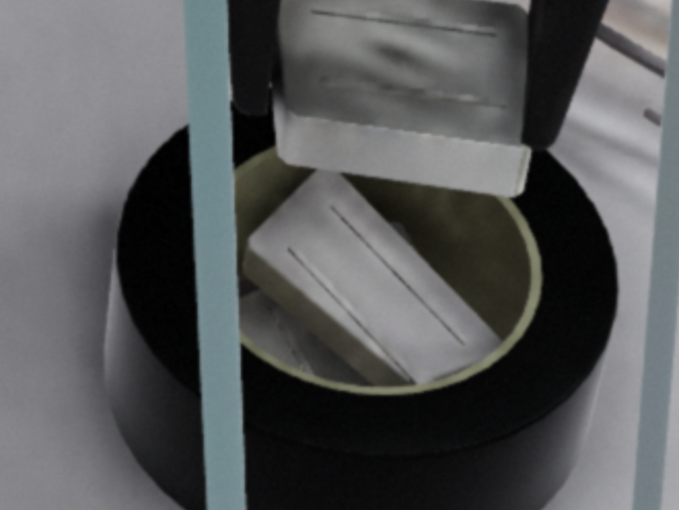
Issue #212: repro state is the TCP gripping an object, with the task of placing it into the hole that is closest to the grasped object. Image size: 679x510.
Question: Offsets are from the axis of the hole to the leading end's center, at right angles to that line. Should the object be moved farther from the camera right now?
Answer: Yes
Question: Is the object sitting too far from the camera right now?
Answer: No
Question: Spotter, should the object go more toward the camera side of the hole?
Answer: No
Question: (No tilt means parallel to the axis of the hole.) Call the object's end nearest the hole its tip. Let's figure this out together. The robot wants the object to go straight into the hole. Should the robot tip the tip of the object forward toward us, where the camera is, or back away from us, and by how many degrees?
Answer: Forward toward us, 2 degrees.
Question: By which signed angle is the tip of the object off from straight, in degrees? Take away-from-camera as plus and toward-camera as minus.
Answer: +2°
